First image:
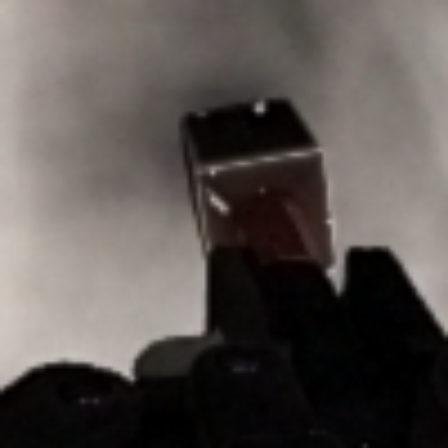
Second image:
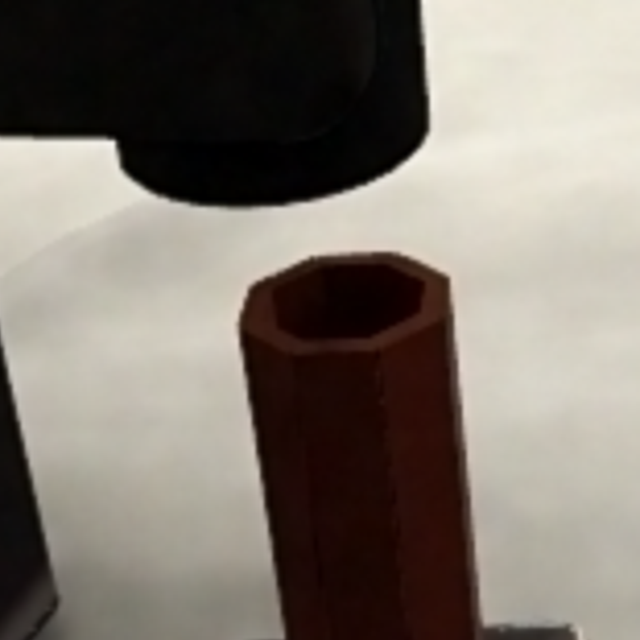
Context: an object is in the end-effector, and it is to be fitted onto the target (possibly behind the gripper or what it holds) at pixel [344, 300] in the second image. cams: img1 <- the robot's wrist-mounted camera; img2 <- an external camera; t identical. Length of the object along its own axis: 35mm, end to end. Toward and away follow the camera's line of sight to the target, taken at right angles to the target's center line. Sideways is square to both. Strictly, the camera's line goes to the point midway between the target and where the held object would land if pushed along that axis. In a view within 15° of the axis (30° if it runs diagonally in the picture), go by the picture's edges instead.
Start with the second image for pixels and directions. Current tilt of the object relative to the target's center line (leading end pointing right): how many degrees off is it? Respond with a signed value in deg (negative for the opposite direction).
-0.7

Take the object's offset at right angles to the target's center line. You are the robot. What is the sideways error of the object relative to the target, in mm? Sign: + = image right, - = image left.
-2.8 mm

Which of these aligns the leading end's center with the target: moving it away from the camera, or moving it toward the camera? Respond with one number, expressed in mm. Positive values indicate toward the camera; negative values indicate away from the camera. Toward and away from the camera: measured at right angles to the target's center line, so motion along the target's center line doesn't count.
-2.8

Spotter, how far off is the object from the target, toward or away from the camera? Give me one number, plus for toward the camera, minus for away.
+2.8 mm

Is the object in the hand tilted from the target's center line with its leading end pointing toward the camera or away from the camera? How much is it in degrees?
away, 0.4 degrees

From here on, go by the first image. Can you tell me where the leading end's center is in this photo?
(286, 306)

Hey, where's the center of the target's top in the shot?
(295, 288)

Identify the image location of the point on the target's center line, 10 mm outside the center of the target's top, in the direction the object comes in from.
(305, 313)

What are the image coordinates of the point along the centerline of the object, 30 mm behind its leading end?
(318, 399)

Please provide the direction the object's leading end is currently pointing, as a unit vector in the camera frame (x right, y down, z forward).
[0.01, -0.39, 0.92]

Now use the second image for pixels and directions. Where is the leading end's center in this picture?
(274, 140)

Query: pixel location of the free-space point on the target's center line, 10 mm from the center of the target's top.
(325, 141)

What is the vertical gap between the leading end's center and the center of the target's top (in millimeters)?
11.6 mm

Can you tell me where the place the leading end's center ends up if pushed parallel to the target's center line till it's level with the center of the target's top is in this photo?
(300, 329)

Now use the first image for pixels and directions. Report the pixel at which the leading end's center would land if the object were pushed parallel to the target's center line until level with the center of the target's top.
(276, 278)
